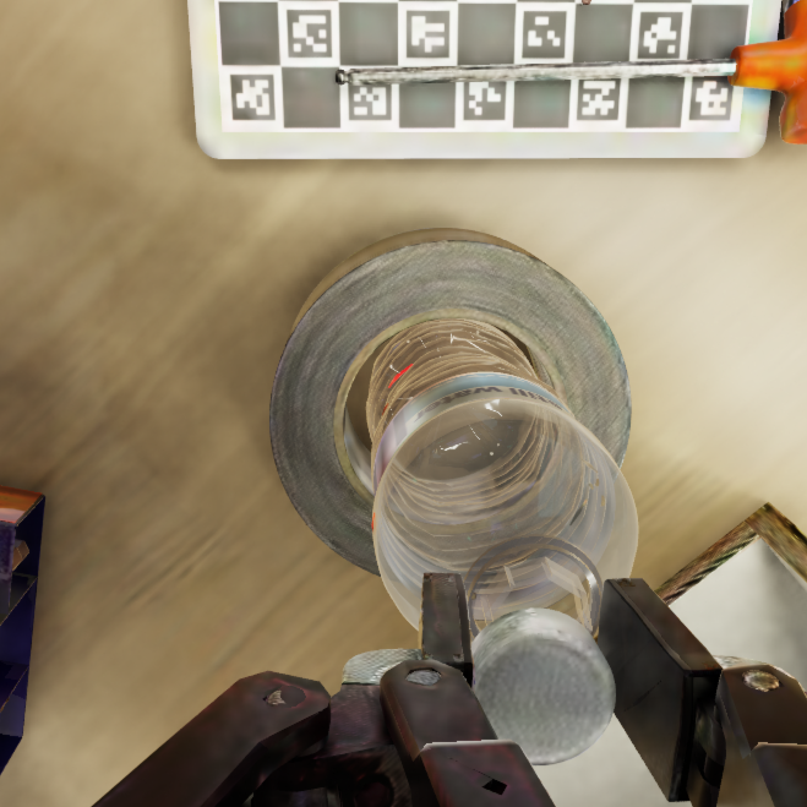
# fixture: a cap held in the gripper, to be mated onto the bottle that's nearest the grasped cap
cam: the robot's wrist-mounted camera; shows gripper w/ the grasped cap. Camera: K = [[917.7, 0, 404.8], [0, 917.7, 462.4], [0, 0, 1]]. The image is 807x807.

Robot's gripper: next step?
Shift the cap 4 mm to the right and 2 mm toward the viewer. Then guide it straight on.
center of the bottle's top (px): [538, 623]
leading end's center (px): [532, 673]
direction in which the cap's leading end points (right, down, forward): [-0.06, -0.29, 0.96]
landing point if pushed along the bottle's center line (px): [521, 639]
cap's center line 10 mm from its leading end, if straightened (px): [542, 704]
